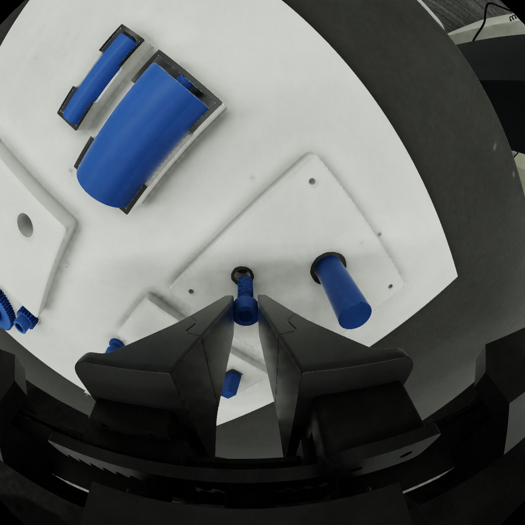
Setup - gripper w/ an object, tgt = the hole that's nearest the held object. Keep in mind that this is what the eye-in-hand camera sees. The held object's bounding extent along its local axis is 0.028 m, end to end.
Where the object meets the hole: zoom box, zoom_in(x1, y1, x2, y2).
zoom_in(180, 230, 280, 330)
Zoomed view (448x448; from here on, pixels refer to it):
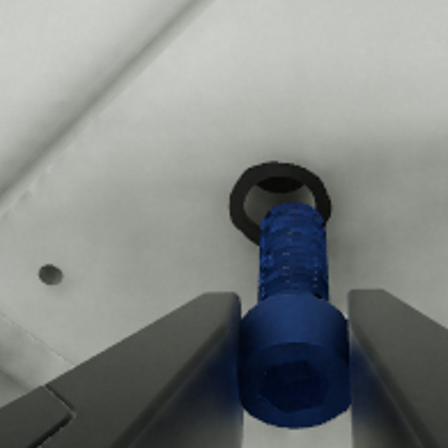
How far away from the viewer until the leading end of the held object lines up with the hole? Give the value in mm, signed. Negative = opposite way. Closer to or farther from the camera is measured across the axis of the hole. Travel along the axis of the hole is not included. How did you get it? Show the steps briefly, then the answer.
Leading end at [293, 229], hole at [280, 206]
Gap along the axis ≈ 2.0 mm
Pushed straight in, it lands at [292, 220]
Its miss has a component of 13.8 px away from the viewer
Scale that way ≈ 6.71 px/mm
Offset = 13.8 / 6.71 = 2.1 mm
Final answer: -2.1
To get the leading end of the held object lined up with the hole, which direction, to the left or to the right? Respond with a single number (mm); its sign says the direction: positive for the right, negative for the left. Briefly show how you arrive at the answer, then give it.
Leading end at [293, 229], hole at [280, 206]
Gap along the axis ≈ 2.0 mm
Pushed straight in, it lands at [292, 220]
Its miss has a component of 12.8 px to the right
Scale that way ≈ 8.04 px/mm
Offset = 12.8 / 8.04 = 1.6 mm
Final answer: -1.6
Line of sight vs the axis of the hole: 33 deg
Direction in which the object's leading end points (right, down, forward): [-0.06, -0.52, 0.85]
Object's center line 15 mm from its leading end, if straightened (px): [294, 304]
